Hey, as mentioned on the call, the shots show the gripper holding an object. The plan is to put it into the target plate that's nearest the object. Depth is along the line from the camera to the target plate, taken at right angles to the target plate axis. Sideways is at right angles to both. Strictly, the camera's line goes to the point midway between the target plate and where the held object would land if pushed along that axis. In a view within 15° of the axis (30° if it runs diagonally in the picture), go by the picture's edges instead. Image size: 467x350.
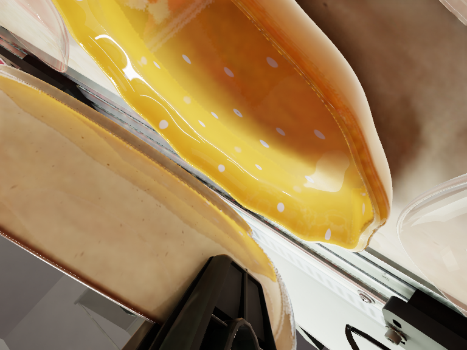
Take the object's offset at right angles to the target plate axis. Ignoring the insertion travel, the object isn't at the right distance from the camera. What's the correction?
Move it farther from the camera.

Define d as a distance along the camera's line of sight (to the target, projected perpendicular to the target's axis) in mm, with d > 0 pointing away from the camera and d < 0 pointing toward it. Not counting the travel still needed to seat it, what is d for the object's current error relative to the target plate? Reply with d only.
-30

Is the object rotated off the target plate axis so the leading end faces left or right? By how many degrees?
10° left

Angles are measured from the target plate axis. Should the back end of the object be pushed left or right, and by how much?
Left, 10°
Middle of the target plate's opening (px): (192, 105)
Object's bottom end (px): (129, 159)
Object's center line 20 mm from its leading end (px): (97, 205)
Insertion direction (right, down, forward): [0.64, -0.73, 0.24]
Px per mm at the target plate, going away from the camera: 0.6
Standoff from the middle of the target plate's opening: 41 mm
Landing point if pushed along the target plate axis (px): (201, 84)
